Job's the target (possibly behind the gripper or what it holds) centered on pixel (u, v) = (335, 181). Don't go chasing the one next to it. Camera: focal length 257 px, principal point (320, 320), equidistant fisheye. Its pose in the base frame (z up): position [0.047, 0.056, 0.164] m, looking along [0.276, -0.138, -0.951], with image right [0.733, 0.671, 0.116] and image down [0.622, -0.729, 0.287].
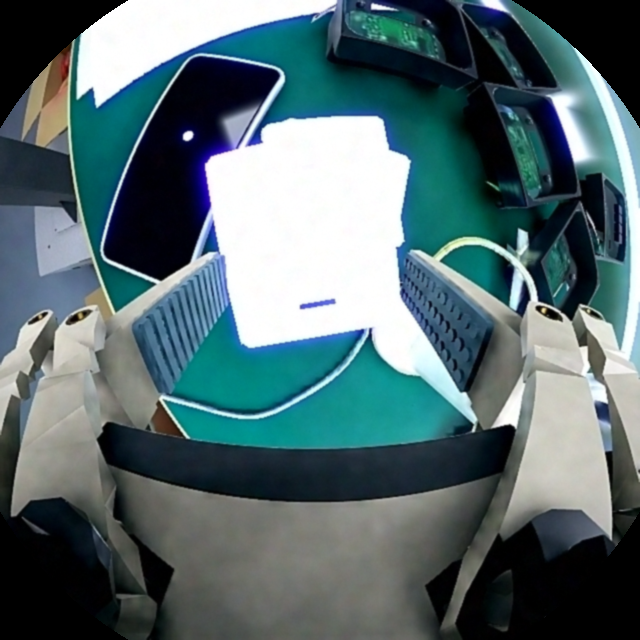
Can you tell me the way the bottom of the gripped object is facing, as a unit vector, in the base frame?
[0.03, 0.05, -1.00]

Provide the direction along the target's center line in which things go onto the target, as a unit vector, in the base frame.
[0.00, 0.00, -1.00]

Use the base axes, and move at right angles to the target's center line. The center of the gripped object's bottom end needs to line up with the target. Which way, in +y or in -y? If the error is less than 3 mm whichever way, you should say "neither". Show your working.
Move right ≈ 17.4 mm, along [0.74, 0.68, 0.00]
Move down in the image ≈ -30.5 mm, along [0.68, -0.74, 0.00]
y: 17.4 × 0.68 + -30.5 × -0.74 = 34.4 mm
Answer: +y

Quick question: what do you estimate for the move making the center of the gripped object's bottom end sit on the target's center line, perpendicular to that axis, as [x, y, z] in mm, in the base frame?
[-7.8, 34.3, 0.0]

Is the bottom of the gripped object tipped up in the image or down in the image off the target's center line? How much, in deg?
Up, 1 deg

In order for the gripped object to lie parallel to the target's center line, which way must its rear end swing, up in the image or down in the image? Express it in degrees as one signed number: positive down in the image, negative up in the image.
-1

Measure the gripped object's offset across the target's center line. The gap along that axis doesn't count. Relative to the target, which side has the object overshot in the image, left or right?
Left

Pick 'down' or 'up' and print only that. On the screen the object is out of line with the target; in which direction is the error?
down

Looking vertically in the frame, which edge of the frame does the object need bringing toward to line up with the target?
The top edge

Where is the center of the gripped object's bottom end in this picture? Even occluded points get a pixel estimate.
(306, 236)

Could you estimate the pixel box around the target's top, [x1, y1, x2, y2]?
[260, 115, 405, 264]

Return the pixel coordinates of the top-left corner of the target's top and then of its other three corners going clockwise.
(260, 125), (382, 115), (405, 246), (283, 264)

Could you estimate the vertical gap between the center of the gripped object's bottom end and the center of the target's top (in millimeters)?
36.4 mm

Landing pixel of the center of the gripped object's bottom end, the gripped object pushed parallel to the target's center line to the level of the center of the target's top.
(301, 238)
